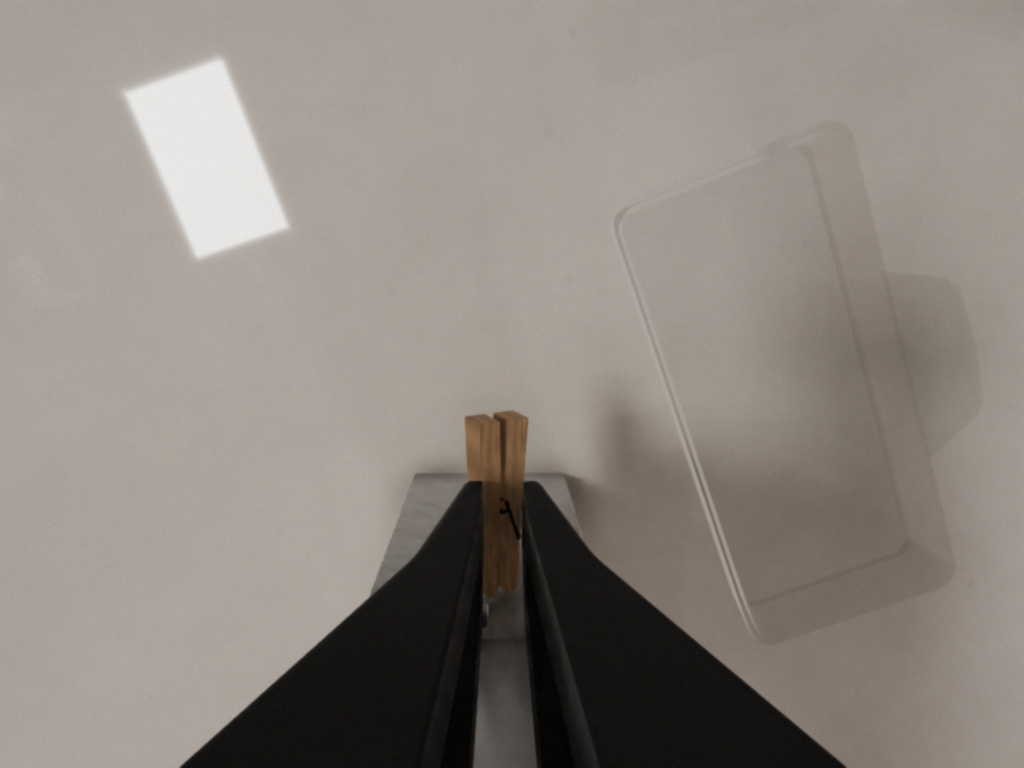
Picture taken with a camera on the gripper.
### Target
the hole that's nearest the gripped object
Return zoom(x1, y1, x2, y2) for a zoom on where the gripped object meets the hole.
zoom(380, 440, 600, 660)
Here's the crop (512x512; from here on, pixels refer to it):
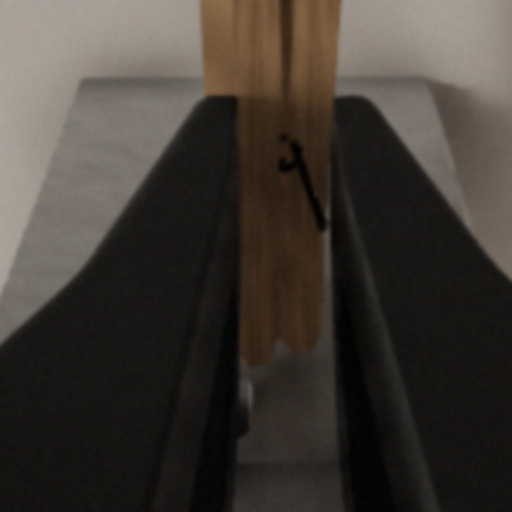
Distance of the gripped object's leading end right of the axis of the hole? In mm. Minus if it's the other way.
6
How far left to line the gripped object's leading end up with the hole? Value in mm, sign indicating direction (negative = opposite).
6
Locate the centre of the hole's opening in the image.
(193, 408)
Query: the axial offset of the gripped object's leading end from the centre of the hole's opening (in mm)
2 mm
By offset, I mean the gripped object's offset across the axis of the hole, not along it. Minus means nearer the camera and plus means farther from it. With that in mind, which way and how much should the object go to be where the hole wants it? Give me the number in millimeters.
-6 mm
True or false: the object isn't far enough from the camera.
False
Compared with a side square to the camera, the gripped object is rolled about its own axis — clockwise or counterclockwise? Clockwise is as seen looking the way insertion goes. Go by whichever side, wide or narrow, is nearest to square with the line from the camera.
Counterclockwise
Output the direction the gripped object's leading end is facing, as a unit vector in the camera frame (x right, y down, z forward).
[-0.02, 0.98, 0.21]
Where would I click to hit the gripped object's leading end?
(265, 341)
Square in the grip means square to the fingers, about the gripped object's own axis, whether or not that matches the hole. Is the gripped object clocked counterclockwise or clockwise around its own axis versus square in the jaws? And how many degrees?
Counterclockwise, 28 degrees
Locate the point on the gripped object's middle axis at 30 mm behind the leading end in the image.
(270, 20)
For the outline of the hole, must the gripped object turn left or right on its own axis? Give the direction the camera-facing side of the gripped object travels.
Left
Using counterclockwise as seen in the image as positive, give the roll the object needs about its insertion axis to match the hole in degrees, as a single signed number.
-28
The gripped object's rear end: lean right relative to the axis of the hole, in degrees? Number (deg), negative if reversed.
1
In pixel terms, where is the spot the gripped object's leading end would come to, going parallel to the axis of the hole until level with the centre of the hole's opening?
(265, 366)
